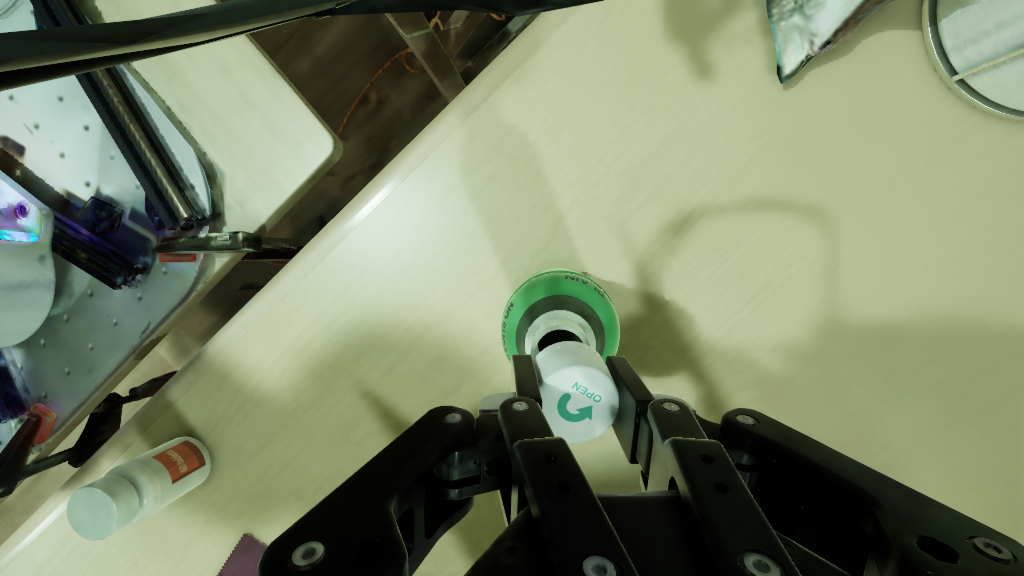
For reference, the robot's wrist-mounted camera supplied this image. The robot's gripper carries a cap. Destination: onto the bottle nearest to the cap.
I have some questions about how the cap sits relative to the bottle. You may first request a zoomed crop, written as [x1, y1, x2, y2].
[450, 260, 620, 430]
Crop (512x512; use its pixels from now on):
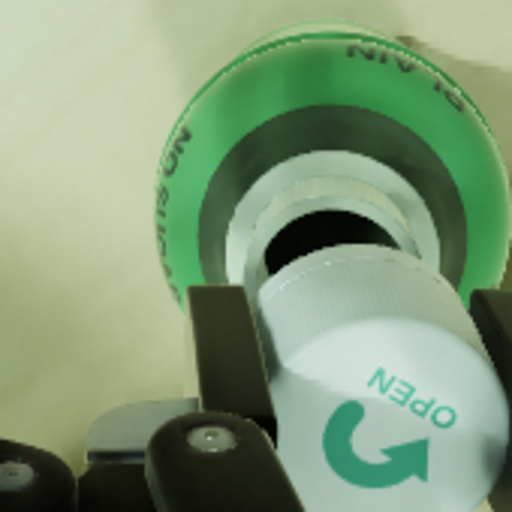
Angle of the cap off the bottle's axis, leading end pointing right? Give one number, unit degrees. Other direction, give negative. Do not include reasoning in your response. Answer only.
-8
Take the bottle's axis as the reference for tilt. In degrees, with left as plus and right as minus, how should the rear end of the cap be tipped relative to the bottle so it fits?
+8°
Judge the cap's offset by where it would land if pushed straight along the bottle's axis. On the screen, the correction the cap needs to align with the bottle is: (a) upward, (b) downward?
(a) upward
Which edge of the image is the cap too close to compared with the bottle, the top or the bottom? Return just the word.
bottom
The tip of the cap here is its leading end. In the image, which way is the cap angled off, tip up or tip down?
Tip up
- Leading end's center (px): (352, 356)
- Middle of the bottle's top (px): (333, 285)
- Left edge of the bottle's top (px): (241, 283)
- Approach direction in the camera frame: [0.10, -0.06, 0.99]
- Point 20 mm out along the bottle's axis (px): (335, 320)
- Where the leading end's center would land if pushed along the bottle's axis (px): (350, 328)
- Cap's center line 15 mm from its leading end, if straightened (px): (356, 390)
